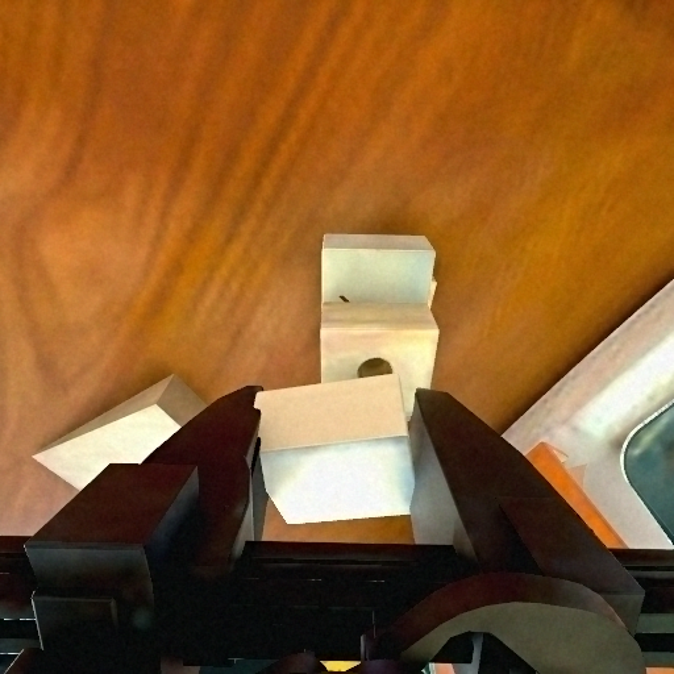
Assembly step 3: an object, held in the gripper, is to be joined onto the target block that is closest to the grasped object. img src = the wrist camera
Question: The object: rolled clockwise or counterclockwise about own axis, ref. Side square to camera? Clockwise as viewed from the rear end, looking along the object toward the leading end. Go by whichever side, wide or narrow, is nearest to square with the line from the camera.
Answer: counterclockwise
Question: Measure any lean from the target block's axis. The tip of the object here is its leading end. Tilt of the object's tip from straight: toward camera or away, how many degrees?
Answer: Toward, 10°
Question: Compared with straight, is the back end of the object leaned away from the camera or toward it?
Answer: Away from the camera
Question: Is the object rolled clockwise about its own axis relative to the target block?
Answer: no
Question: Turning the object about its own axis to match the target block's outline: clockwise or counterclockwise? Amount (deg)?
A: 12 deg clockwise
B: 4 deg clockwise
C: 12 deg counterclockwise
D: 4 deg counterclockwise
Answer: A
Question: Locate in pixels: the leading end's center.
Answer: (339, 424)
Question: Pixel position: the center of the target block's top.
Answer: (376, 375)
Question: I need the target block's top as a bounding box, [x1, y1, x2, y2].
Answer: [319, 328, 440, 416]
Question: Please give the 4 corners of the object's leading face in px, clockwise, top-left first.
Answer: (255, 391), (399, 371), (411, 452), (293, 465)
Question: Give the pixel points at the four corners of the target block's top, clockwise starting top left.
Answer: (319, 328), (440, 329), (426, 416), (321, 415)
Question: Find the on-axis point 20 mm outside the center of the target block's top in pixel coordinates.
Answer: (383, 427)
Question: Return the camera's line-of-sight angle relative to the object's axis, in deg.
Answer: 53
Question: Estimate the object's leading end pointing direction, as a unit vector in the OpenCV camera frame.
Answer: [0.01, -0.65, 0.76]
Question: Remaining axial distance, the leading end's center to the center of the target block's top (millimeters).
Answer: 18.2 mm
